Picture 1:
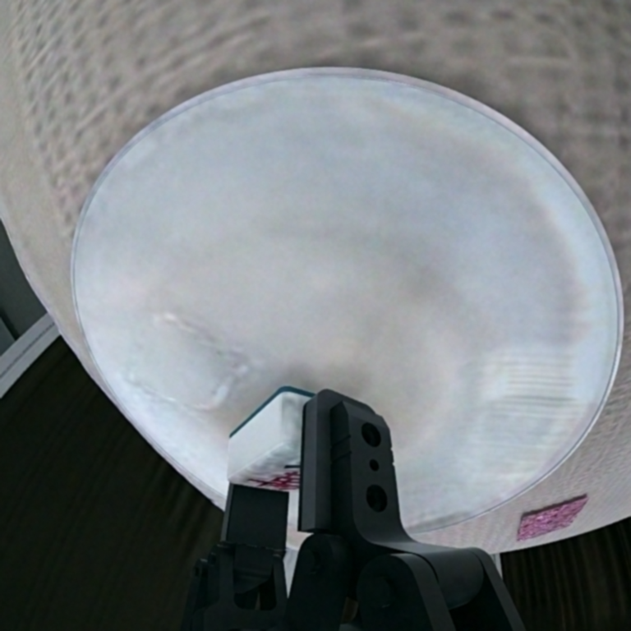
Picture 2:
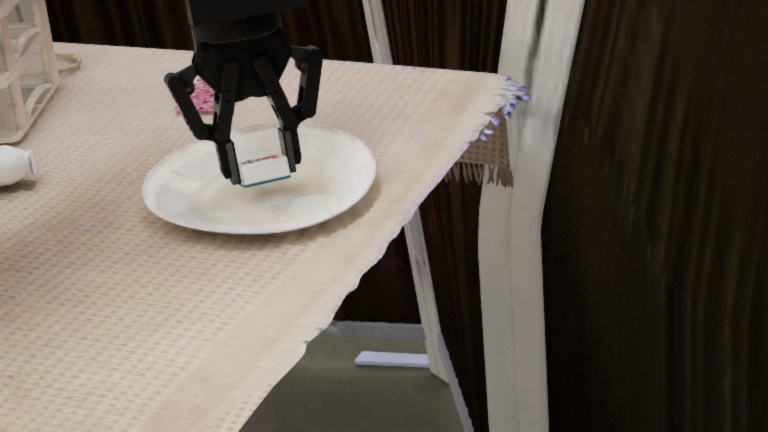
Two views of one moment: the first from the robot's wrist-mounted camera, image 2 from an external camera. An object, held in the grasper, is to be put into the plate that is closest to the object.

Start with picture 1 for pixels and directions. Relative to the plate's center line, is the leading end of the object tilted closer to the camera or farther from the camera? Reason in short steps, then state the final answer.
Leading end at [295, 423]
10 mm back along its center line: [296, 450]
If it were straight, that would be at [287, 448]
The difference has a component of 1.4 px farther from the camera
At about 1.42 px/mm, that's 1.4 / 1.42 = 1.0 mm
Its tail end leans asin(1.0 / 10) = 6° that way, so its leading end points closer to the camera
Answer: Closer
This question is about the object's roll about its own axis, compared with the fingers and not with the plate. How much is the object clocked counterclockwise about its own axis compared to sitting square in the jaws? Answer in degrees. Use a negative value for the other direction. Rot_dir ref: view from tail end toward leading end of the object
0
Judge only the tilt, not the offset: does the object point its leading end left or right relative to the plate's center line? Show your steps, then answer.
Leading end at [295, 423]
10 mm back along its center line: [296, 450]
If it were straight, that would be at [287, 448]
The difference has a component of 8.6 px right
At about 3.08 px/mm, that's 8.6 / 3.08 = 2.8 mm
Its tail end leans asin(2.8 / 10) = 16° that way, so its leading end points left
Answer: Left
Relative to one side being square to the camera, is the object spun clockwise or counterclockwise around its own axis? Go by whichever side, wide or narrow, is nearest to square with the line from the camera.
Clockwise
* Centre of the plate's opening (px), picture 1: [302, 410]
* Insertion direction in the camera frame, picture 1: [0.19, -0.57, 0.80]
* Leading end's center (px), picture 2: [264, 181]
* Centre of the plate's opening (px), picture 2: [262, 186]
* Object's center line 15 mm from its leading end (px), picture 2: [260, 164]
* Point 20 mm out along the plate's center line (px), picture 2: [260, 165]
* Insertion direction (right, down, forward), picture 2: [0.08, 0.89, 0.44]
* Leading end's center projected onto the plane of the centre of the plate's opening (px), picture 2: [264, 186]
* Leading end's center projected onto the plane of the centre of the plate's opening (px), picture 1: [298, 412]
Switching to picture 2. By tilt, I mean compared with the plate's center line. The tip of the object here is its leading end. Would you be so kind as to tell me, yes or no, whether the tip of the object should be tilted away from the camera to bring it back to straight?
Yes
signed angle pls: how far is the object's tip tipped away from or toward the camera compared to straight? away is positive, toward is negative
-17°
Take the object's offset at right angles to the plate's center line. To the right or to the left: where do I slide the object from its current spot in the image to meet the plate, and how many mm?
To the left, 1.9 mm
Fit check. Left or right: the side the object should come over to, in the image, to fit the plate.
Left
